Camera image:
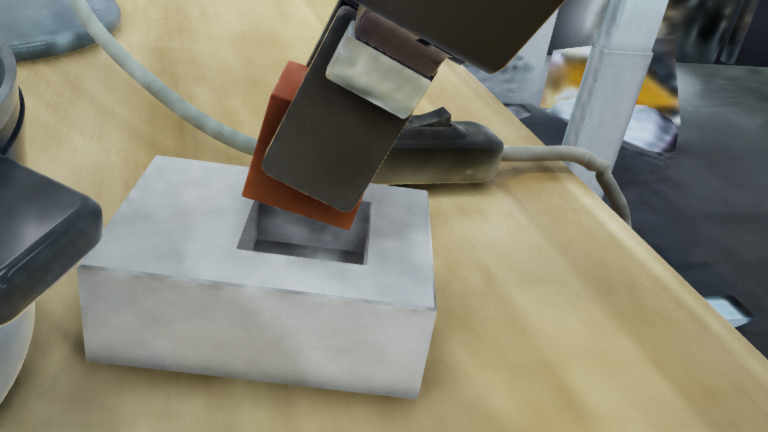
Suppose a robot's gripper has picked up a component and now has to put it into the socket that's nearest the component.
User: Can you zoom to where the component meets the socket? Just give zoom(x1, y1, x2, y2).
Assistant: zoom(190, 100, 440, 350)
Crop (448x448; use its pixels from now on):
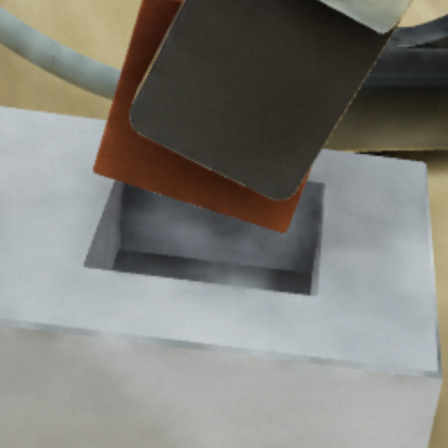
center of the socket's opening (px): (213, 221)
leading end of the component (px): (202, 160)
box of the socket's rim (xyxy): [82, 157, 325, 296]
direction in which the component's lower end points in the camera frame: [-0.34, 0.83, 0.45]
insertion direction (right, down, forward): [-0.14, 0.86, 0.50]
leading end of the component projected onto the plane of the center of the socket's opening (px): (199, 189)
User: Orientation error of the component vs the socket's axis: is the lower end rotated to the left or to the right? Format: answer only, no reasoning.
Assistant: left
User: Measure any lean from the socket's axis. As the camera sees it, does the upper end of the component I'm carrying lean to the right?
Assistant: Yes
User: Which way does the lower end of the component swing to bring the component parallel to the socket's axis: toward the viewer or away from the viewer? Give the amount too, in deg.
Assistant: 0.7 degrees away
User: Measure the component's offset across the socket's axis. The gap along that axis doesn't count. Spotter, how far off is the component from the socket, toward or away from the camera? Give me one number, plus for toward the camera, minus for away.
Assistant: -8 mm
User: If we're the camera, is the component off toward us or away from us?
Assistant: away from us
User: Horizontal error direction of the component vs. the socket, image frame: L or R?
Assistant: L
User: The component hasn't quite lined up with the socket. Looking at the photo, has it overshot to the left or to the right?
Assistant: It has overshot to the left.
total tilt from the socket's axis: 11.8 degrees
